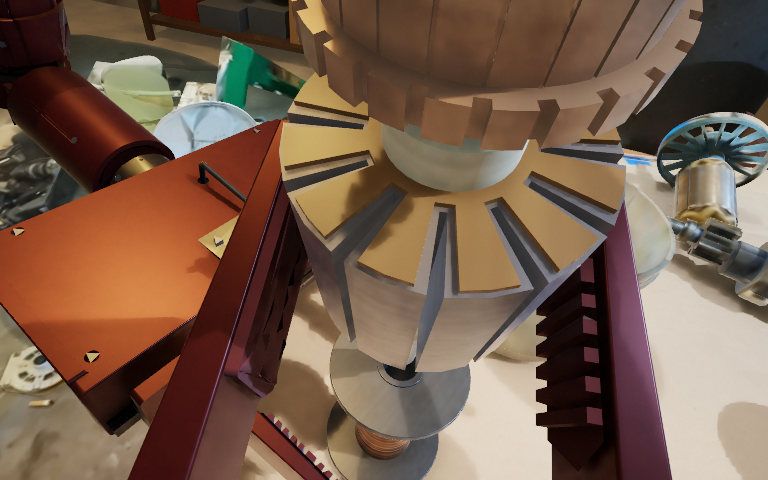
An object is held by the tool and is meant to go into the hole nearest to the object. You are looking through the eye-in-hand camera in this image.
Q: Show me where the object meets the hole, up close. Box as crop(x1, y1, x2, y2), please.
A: crop(320, 300, 440, 420)
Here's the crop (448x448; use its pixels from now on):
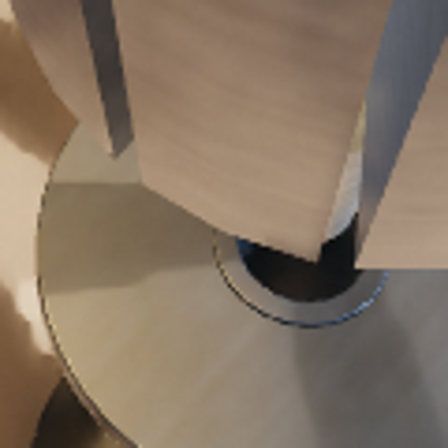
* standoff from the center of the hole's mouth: 3 mm
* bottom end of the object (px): (309, 196)
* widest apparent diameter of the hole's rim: 132 px
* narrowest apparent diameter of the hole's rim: 116 px
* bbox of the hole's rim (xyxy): [237, 182, 368, 300]
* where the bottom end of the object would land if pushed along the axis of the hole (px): (305, 213)
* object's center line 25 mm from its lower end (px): (324, 129)
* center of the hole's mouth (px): (302, 239)
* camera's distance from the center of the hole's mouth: 16.8 cm
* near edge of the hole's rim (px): (287, 298)

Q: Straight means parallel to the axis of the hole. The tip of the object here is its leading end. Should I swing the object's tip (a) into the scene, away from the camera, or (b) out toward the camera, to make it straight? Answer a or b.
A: b

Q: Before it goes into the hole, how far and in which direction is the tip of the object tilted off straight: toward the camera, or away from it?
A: 19° away from the camera
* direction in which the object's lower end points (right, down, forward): [-0.01, 0.48, 0.88]

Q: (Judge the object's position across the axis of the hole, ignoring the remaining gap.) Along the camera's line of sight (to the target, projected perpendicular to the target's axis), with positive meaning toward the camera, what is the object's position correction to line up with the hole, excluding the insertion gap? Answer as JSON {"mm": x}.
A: {"mm": 3}

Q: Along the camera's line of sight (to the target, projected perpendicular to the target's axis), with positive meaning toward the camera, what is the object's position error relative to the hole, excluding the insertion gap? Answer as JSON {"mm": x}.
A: {"mm": -3}

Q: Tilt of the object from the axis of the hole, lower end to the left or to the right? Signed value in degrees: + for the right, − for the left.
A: 0
